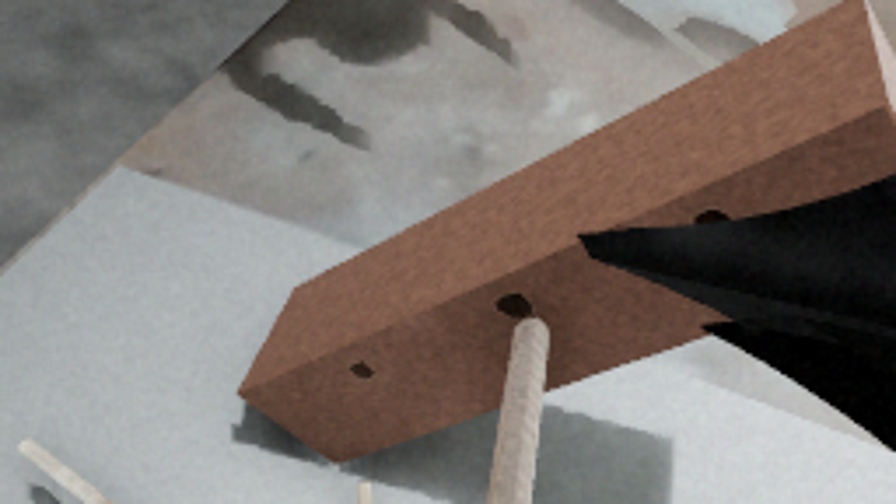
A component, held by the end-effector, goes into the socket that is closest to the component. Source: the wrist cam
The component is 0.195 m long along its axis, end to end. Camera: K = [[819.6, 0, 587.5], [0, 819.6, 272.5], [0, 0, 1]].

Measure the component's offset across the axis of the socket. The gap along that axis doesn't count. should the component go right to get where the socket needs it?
no

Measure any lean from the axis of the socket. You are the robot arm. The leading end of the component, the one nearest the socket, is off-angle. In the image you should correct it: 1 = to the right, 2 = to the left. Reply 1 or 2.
1

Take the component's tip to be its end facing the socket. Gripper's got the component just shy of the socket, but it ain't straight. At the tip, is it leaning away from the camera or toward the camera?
Away

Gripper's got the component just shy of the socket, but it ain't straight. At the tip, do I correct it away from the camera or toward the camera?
Toward

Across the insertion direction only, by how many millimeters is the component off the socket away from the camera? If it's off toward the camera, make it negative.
+1.8 mm
